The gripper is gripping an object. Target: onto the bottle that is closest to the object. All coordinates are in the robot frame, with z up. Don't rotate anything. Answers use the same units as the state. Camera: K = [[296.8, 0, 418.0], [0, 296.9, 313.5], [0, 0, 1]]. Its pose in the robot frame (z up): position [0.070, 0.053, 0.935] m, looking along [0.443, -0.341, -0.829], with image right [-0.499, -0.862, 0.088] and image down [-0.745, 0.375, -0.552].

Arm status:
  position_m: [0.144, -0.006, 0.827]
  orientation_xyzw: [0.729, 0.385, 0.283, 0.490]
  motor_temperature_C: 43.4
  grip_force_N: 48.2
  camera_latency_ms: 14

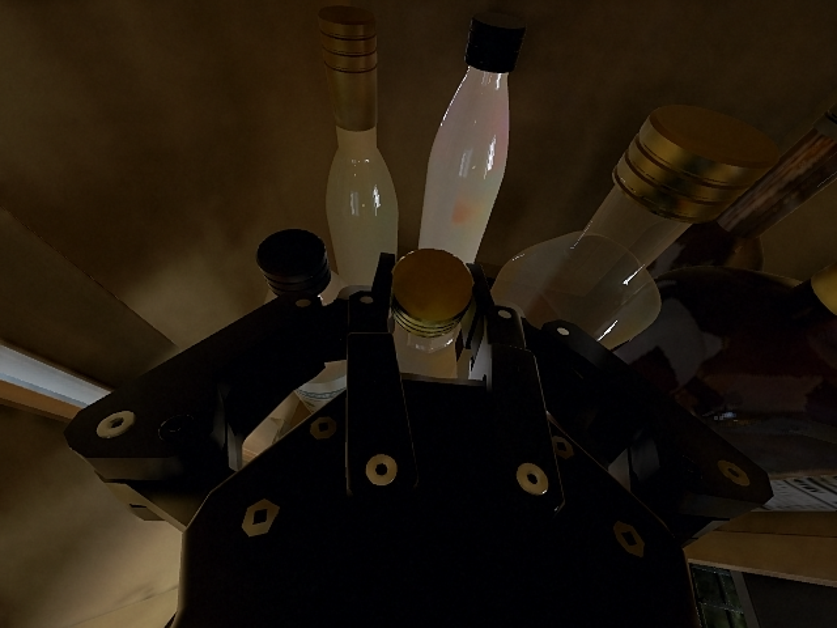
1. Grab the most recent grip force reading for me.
48.2 N
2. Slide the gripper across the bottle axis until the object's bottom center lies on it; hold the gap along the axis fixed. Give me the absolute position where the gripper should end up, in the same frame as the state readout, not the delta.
[0.142, -0.007, 0.827]
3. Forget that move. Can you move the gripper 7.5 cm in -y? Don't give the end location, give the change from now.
[0.000, -0.075, 0.000]
